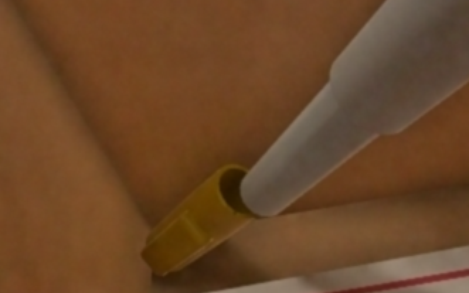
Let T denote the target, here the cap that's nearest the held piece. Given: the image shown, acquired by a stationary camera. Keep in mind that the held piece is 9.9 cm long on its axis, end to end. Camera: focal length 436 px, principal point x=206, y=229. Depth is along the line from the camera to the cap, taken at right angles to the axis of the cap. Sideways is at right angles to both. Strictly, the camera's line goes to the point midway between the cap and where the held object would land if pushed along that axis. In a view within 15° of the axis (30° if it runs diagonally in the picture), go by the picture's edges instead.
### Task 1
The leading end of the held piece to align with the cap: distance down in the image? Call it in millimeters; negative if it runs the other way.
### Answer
-2

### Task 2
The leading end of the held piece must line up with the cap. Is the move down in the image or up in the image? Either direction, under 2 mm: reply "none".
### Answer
up

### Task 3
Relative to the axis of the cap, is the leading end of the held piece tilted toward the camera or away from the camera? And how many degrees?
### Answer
away, 13 deg

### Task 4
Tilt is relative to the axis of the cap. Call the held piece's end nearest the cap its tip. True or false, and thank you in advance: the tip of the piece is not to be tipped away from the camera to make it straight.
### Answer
True
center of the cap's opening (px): x=240, y=190
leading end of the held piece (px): x=263, y=193
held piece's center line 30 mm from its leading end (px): x=401, y=64
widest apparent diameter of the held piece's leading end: 50 px
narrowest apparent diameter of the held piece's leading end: 42 px
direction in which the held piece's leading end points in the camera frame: [-0.29, 0.31, 0.91]
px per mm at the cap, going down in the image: 6.2
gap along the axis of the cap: 5 mm
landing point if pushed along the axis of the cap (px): x=245, y=206
